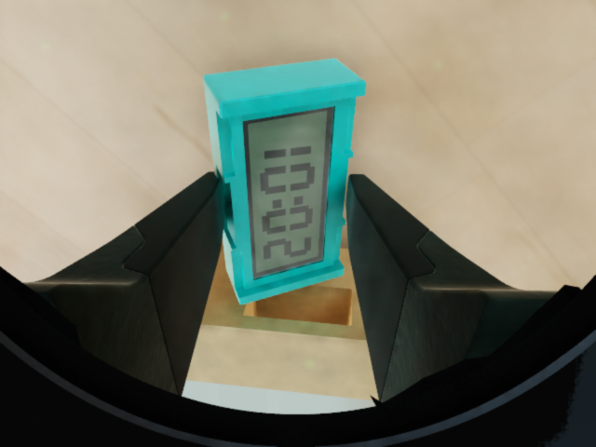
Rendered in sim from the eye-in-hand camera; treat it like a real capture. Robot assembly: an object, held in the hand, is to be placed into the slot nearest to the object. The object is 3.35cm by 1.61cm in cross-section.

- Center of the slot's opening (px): [299, 301]
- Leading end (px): [284, 272]
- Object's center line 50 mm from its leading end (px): [284, 127]
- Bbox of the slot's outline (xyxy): [243, 280, 352, 325]
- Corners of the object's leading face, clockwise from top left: [225, 268], [322, 243], [344, 276], [239, 306]
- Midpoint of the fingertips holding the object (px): [286, 192]
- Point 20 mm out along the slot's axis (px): [300, 253]
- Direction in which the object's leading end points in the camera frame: [-0.02, 0.77, 0.64]
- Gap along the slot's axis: 1.28 cm
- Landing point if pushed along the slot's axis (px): [284, 302]

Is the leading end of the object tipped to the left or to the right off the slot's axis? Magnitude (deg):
0°

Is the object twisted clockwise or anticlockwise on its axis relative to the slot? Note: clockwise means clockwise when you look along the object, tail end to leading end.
Anticlockwise

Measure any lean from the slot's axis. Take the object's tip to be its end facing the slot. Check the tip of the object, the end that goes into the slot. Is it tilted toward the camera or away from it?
Away from it

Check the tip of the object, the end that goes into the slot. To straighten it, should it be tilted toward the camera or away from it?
Toward the camera

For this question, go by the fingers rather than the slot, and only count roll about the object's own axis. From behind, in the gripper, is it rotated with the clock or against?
against
